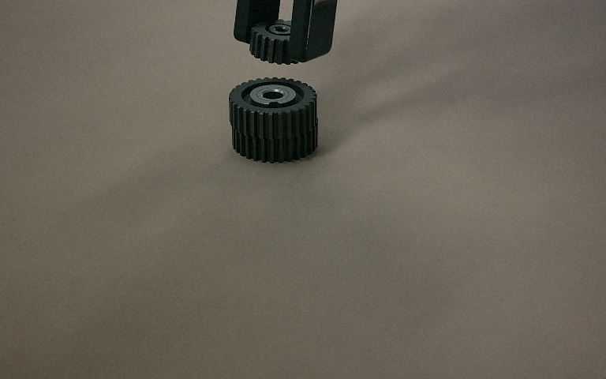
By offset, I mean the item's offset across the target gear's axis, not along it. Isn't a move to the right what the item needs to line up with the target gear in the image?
No
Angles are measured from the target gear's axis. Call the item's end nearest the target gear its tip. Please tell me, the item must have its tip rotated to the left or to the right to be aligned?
To the right.
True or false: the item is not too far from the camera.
False
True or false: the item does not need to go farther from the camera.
True
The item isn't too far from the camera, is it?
Yes, it is.
